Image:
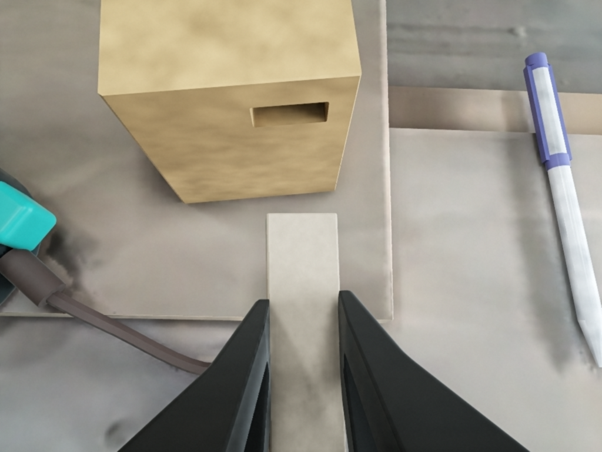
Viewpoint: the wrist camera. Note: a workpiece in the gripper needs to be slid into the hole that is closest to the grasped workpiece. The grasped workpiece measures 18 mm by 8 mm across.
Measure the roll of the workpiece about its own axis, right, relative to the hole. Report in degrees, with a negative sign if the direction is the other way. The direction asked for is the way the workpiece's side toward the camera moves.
6
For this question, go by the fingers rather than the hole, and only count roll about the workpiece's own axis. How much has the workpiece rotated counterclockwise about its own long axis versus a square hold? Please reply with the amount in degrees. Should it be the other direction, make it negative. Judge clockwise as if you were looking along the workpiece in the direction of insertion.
-7
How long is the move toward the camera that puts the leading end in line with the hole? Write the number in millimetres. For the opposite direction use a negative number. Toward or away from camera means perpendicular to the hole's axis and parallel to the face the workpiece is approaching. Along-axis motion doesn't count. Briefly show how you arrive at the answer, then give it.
Leading end at (300, 215), hole at (289, 115)
Gap along the axis ≈ 25.5 mm
Pushed straight in, it lands at (291, 127)
Its miss has a component of 12.7 px away from the camera
Scale that way ≈ 1.86 px/mm
Offset = 12.7 / 1.86 = 6.8 mm
Answer: 6.8
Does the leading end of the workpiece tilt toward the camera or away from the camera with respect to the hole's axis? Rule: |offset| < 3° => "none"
toward
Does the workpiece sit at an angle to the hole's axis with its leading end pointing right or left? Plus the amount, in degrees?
right, 4°
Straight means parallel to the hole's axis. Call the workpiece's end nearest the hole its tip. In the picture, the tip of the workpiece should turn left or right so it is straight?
left
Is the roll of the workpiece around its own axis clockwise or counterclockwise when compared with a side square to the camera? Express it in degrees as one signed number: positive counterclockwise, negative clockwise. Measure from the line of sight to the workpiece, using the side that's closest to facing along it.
-7
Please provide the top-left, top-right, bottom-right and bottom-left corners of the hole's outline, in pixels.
(249, 107), (329, 101), (326, 121), (253, 127)
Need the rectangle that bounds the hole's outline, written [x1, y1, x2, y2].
[249, 101, 329, 127]
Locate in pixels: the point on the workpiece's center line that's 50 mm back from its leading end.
(305, 417)
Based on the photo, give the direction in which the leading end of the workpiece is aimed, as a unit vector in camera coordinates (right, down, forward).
[-0.03, -0.99, 0.16]
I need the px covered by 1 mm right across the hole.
3.8
